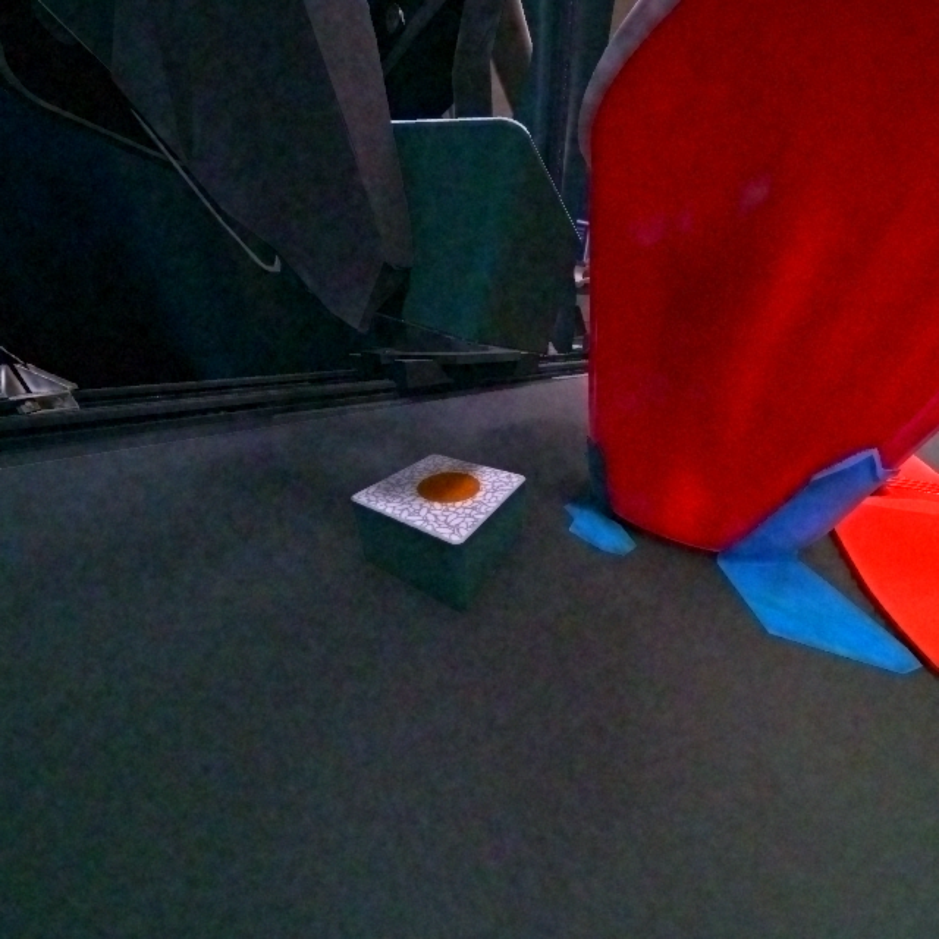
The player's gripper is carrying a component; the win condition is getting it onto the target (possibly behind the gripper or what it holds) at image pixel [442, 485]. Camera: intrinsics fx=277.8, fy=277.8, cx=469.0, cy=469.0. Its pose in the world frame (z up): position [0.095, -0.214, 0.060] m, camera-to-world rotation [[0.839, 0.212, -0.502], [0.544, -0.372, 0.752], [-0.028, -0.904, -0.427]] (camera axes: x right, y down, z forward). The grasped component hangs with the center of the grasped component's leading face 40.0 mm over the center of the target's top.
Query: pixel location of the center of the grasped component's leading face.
(439, 327)
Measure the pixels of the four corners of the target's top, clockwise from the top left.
(345, 497), (433, 452), (529, 474), (459, 545)
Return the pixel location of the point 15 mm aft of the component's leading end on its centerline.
(455, 237)
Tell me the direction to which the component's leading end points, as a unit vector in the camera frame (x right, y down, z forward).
[-0.25, 0.85, 0.46]
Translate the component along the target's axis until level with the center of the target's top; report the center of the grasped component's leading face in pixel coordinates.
(450, 494)
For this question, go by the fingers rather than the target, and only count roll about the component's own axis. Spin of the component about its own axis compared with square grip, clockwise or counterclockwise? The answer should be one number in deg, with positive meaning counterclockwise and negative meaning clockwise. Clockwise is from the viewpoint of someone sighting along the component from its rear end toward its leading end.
-1.0
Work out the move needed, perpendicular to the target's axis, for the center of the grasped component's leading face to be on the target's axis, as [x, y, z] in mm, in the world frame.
[-5.1, 3.2, 0.0]
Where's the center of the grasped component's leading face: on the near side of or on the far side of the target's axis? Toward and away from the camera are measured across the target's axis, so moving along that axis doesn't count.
near side
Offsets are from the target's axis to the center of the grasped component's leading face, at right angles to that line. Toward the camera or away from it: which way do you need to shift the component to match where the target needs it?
Away
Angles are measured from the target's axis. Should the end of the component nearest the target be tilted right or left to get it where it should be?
right
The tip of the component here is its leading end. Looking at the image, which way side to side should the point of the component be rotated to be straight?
Right
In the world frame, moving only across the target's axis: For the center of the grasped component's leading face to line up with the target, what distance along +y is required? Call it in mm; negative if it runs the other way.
+3
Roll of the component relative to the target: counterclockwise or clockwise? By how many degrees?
counterclockwise, 3.0 degrees
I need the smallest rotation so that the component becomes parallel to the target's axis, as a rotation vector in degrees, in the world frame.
[6, -15, 0]
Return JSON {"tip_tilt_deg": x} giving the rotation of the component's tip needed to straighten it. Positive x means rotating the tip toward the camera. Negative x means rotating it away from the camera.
{"tip_tilt_deg": 4.7}
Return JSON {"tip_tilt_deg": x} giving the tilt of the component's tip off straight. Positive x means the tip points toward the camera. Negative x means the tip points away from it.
{"tip_tilt_deg": -4.7}
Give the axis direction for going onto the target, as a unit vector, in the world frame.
[0.00, 0.00, -1.00]
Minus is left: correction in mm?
-2 mm
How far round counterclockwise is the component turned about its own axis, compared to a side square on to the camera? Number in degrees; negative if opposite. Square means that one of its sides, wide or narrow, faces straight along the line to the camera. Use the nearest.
-35.4
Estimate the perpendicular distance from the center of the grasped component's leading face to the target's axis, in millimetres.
6 mm
